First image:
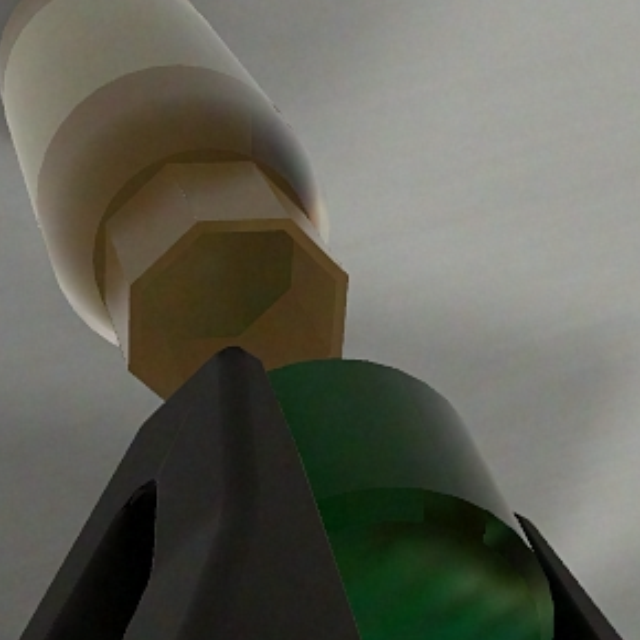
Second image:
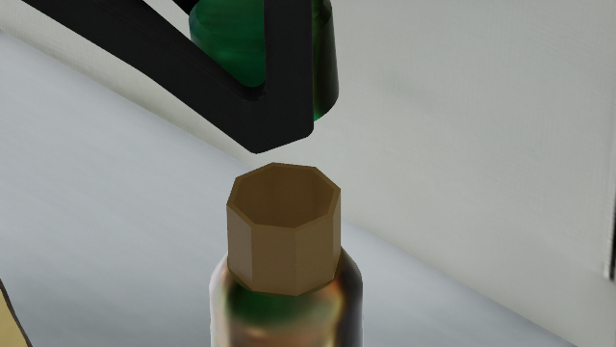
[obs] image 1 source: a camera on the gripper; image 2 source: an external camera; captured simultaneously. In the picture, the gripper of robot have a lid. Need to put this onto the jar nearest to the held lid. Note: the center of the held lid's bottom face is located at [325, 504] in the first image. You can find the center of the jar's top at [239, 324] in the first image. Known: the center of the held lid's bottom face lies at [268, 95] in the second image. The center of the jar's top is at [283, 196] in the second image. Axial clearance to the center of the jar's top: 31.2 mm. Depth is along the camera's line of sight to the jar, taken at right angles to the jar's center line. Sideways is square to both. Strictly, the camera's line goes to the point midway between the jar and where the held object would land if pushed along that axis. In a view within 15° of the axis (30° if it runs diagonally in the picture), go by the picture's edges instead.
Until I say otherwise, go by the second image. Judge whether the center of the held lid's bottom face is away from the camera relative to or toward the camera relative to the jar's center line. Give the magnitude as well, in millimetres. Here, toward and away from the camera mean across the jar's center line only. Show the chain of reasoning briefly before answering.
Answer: The second image: leading end at [268, 95], jar at [283, 196]
The first image: leading end at [325, 504], jar at [239, 324]
Let g be the gap along the axis, d the offset away from the second image's camera, and s the offset to the right in the second image
s ≈ -2.5 mm
In the second image it looks 22.3 mm out along the axis: 0.79 g + 0.61 d = 22.3
In the first image it looks 19.0 mm out along the axis: 0.48 g - 0.74 d - 0.46 s = 19.0
Solving: g = 31.2 mm, d = -3.9 mm
Final answer: 3.9 mm toward
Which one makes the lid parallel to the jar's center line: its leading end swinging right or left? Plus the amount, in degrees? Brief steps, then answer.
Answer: Leading end at [268, 95]
20 mm back along its center line: [261, 16]
If it were straight, that would be at [266, 19]
The difference has a component of 5.1 px left
At about 4.64 px/mm, that's 5.1 / 4.64 = 1.1 mm
Its back end leans asin(1.1 / 20) = 3° that way, so its leading end points right
Final answer: 3° left
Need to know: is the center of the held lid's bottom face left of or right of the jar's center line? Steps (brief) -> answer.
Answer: Leading end at [268, 95], jar at [283, 196]
Gap along the axis ≈ 31.2 mm
Pushed straight on, it lands at [272, 206]
Its miss has a component of 10.9 px left
Scale that way ≈ 4.35 px/mm
Offset = 10.9 / 4.35 = 2.5 mm
Final answer: left
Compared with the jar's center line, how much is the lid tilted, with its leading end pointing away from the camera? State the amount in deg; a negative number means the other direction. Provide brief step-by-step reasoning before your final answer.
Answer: If it were straight, the lid would be seen about 55° from end-on
It's seen about 59° from end-on
Its back end leans 59 - 55 = 4° away from the camera, so its leading end points toward the camera
Final answer: -4
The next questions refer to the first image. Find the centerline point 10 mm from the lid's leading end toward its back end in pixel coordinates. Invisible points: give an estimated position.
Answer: [345, 567]
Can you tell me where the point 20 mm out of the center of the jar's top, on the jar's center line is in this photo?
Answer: [281, 411]
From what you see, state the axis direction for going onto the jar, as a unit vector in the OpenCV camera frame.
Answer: [-0.27, -0.44, 0.86]
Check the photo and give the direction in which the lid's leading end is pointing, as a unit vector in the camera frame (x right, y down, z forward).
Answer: [-0.19, -0.45, 0.87]
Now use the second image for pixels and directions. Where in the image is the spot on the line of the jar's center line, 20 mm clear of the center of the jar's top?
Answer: [281, 126]
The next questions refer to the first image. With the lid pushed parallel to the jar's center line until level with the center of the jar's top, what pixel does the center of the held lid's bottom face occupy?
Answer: [253, 356]
